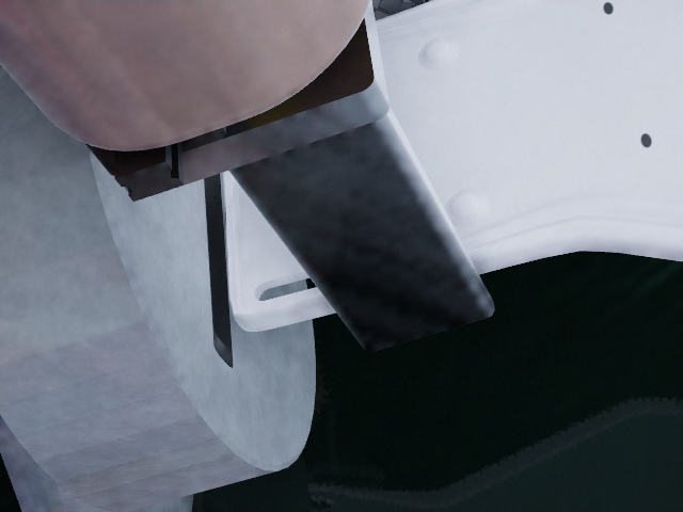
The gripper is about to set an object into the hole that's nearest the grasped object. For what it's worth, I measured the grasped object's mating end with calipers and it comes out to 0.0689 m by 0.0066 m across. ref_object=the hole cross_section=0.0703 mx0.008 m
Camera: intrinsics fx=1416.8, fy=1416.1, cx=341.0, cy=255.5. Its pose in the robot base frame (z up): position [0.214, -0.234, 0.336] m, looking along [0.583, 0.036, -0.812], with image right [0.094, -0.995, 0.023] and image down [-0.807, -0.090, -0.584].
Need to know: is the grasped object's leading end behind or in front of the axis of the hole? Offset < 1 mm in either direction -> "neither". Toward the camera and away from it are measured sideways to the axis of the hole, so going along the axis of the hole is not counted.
behind

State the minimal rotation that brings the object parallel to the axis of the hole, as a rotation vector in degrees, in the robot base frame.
[0, 0, 0]

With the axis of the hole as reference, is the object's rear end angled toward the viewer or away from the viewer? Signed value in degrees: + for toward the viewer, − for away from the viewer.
0

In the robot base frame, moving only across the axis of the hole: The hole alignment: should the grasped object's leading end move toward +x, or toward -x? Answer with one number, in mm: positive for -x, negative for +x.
1.1

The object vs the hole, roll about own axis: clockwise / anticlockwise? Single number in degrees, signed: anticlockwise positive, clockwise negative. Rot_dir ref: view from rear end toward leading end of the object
-1

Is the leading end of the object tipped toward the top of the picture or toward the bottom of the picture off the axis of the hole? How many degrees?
0 degrees

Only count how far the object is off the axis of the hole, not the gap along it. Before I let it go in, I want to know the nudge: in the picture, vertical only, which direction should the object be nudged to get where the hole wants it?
Up

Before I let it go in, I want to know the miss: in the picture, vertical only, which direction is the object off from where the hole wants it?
Down

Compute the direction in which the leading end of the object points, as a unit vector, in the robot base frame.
[-0.17, 0.91, -0.38]

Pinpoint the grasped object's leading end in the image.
[228, 200]

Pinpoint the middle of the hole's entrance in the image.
[213, 201]

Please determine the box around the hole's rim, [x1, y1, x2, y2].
[197, 67, 231, 352]

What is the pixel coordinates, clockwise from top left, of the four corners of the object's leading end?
[216, 80], [229, 98], [241, 334], [227, 317]

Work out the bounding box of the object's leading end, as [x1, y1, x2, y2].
[216, 80, 241, 334]

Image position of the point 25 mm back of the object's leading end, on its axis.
[338, 165]

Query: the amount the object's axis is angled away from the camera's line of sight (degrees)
73

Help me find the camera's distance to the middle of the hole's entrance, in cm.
29.9 cm

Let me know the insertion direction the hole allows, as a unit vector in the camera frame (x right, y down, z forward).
[-0.93, 0.29, 0.23]

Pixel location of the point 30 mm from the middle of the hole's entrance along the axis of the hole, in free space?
[346, 158]

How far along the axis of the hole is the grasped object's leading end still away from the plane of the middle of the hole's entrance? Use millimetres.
2.5 mm

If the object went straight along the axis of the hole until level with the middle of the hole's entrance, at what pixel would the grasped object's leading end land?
[217, 203]
